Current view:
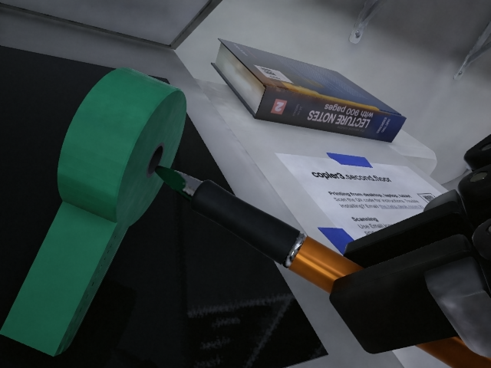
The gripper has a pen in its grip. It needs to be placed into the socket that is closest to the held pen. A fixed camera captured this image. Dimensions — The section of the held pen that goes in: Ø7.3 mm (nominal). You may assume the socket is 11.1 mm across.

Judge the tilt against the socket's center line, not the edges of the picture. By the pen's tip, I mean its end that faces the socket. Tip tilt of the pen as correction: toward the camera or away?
As correction, the tip should be tilted 11° toward the camera.
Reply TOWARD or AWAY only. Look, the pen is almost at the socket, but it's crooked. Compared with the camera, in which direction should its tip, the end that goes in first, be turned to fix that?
TOWARD
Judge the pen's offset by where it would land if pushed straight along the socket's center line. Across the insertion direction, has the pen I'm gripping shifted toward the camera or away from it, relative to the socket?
It has shifted toward the camera.
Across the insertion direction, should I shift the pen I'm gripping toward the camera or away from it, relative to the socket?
I should shift it away from the camera.
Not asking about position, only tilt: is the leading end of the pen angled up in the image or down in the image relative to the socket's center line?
Up
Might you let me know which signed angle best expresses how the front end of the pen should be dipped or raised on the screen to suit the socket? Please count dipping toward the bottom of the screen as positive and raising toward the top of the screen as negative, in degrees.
+7°
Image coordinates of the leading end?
[156, 168]
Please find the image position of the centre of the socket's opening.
[155, 160]
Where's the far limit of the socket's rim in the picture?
[159, 161]
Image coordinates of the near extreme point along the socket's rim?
[151, 158]
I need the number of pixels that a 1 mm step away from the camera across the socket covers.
0.8
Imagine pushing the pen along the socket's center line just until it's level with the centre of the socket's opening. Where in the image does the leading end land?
[150, 165]
